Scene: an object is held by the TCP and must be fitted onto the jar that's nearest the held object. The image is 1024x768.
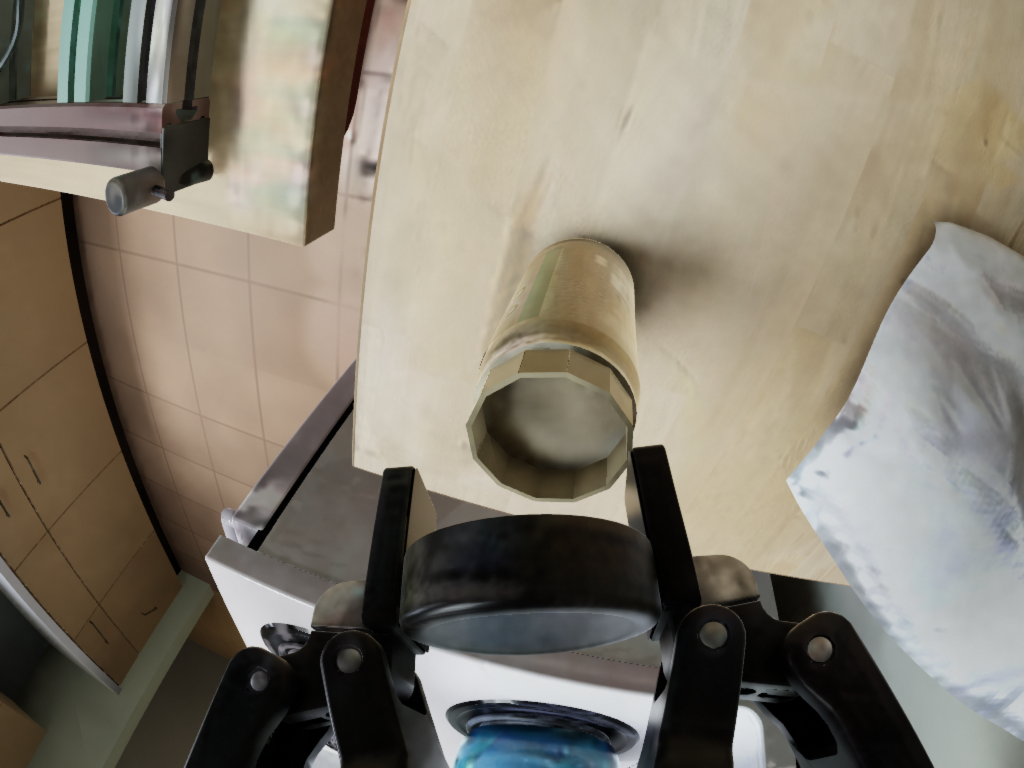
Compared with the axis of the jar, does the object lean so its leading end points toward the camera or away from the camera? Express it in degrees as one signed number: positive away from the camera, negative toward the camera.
-15.5
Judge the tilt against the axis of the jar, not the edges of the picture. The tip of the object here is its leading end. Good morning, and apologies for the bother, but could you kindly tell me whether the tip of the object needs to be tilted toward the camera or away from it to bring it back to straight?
Away
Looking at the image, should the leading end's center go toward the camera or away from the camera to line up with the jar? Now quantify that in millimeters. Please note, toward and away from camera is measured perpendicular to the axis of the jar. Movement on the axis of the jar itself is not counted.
0 mm
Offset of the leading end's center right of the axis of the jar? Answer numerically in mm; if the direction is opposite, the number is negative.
0
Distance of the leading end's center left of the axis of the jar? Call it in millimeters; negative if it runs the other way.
0
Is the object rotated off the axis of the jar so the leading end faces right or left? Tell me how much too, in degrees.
Left, 12.3°
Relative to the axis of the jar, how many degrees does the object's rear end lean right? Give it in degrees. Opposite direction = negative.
12.3
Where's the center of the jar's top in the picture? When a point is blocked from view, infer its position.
[548, 444]
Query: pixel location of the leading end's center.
[528, 562]
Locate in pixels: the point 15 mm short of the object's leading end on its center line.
[531, 635]
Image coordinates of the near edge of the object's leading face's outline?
[548, 507]
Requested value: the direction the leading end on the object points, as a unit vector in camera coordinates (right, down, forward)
[-0.03, -0.75, 0.66]
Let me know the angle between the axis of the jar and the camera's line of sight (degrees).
39.7°
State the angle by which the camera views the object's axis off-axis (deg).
69.4°
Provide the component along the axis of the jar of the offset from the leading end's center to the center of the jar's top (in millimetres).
37 mm
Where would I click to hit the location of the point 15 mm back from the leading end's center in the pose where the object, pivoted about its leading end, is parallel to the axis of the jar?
[515, 626]
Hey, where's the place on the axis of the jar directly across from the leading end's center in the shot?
[527, 561]
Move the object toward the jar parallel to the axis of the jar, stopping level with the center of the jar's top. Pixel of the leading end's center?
[549, 445]
